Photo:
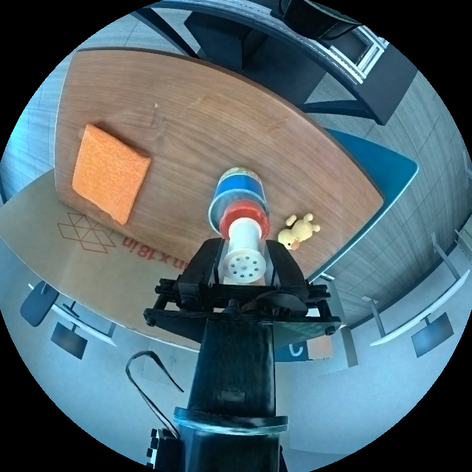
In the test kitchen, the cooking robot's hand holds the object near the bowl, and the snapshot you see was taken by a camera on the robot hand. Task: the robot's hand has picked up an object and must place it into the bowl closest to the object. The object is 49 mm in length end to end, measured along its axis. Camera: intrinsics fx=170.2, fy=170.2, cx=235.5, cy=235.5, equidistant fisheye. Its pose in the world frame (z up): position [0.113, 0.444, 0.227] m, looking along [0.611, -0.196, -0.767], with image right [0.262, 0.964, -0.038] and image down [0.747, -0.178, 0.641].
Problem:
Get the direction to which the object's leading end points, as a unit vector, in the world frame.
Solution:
[0.19, -0.03, -0.98]
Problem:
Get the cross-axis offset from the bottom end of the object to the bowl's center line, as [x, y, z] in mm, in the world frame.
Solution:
[0.3, -0.4, 0.0]
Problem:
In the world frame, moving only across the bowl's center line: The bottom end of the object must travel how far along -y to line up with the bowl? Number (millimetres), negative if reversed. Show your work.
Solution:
Move right ≈ -0.4 mm, along [0.23, 0.97, 0.00]
Move to the far side ≈ 0.4 mm, along [0.97, -0.23, 0.00]
y: -0.4 × 0.97 + 0.4 × -0.23 = -0.5 mm
So: 0.5
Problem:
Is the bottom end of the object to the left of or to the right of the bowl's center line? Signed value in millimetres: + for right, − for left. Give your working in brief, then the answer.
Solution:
Leading end at (245, 232), bowl at (244, 229)
Gap along the axis ≈ 5.4 mm
Pushed straight in, it lands at (245, 228)
Its miss has a component of 0.4 px right
Scale that way ≈ 1.08 px/mm
Offset = 0.4 / 1.08 = 0.4 mm
So: 0.4
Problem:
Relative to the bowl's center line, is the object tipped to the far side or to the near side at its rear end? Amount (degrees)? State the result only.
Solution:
Near side, 11°
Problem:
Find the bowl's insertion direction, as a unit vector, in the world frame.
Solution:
[0.00, 0.00, -1.00]
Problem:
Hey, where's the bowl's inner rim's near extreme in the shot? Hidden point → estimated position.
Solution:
(244, 209)
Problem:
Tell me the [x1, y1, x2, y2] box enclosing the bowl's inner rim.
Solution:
[221, 209, 267, 245]
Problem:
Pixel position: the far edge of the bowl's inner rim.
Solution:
(244, 246)
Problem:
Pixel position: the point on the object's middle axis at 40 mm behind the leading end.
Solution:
(244, 259)
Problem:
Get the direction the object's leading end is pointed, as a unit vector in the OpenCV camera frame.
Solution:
[0.05, -0.48, 0.87]
